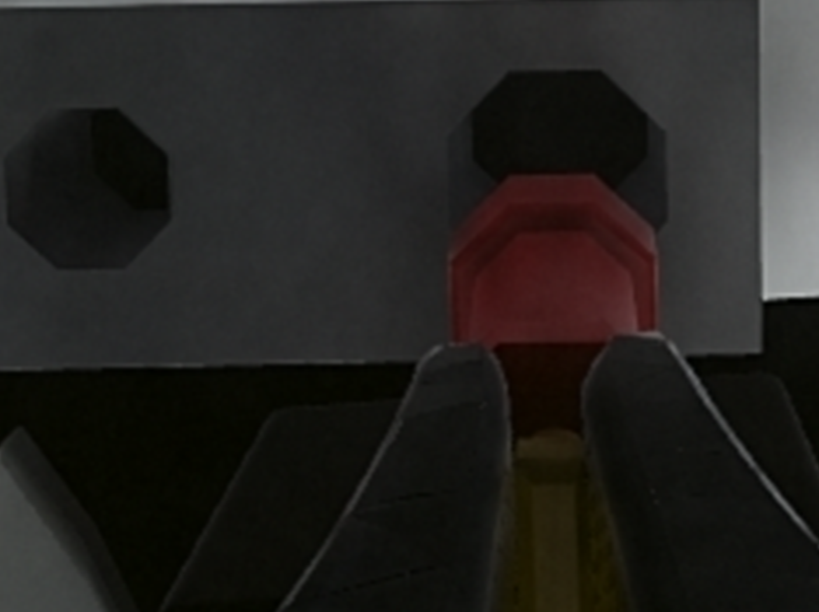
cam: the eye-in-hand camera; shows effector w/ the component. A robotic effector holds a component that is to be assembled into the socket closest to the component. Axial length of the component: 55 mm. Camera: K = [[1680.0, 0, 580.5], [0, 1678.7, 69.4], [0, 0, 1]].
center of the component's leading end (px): (553, 265)
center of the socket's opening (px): (557, 179)
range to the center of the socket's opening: 16.5 cm
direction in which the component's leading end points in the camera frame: [-0.02, -0.25, 0.97]
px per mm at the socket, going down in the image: 10.1
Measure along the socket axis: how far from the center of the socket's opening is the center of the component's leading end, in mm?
Unclear when looking along the axis: about 0 to 12 mm. A look from the side would help.
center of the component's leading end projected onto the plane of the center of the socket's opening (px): (554, 257)
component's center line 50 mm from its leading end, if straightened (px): (547, 434)
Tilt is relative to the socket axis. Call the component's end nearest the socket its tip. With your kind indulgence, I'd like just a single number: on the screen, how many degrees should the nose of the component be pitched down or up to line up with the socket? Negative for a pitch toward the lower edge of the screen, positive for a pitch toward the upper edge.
-8°
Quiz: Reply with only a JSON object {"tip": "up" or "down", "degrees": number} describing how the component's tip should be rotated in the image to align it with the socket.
{"tip": "down", "degrees": 8}
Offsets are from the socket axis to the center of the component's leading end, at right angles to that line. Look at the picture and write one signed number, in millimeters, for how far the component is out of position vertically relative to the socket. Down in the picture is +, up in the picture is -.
+7.8 mm
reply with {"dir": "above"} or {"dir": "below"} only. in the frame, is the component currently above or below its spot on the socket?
{"dir": "below"}
